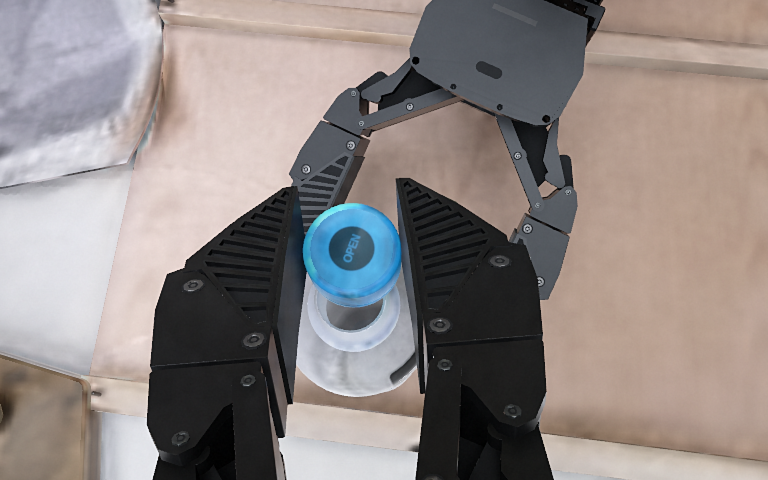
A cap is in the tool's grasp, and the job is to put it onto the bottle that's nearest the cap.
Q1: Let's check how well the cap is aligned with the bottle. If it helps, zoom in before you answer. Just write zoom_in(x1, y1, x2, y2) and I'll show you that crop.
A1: zoom_in(260, 170, 490, 400)
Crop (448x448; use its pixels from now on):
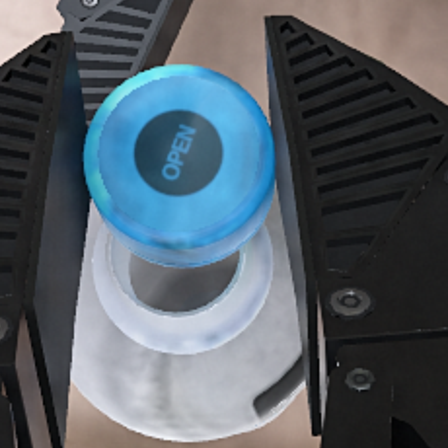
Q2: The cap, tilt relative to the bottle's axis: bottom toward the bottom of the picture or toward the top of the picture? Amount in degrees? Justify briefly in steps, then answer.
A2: Bottom at (184, 177)
10 mm back along its center line: (181, 163)
If it were straight, that would be at (180, 165)
The difference has a component of 1.5 px toward the top of the picture
At about 6.03 px/mm, that's 1.5 / 6.03 = 0.2 mm
Its rear end leans asin(0.2 / 10) = 1° that way, so its bottom points toward the bottom of the picture
Final answer: 1° down
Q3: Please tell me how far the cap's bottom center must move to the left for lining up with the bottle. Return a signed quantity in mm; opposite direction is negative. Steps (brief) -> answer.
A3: Bottom at (184, 177), bottle at (177, 249)
Gap along the axis ≈ 5.3 mm
Pushed straight on, it lands at (186, 184)
Its miss has a component of 8.1 px to the right
Scale that way ≈ 5.77 px/mm
Offset = 8.1 / 5.77 = 1.4 mm
Final answer: 1.4
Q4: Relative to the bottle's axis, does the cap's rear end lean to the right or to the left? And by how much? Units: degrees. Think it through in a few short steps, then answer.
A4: Bottom at (184, 177)
10 mm back along its center line: (181, 163)
If it were straight, that would be at (180, 165)
The difference has a component of 0.3 px to the right
At about 6.17 px/mm, that's 0.3 / 6.17 = 0.0 mm
Its rear end leans asin(0.0 / 10) = 0° that way
Final answer: 0°
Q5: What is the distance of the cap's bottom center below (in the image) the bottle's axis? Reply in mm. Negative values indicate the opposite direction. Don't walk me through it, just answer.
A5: -11.5
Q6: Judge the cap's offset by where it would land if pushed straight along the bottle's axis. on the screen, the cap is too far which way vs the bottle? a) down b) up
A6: b
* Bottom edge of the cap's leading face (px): (183, 268)
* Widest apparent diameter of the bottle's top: 146 px
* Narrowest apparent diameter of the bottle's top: 142 px
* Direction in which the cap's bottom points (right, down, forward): [0.01, 0.27, 0.96]
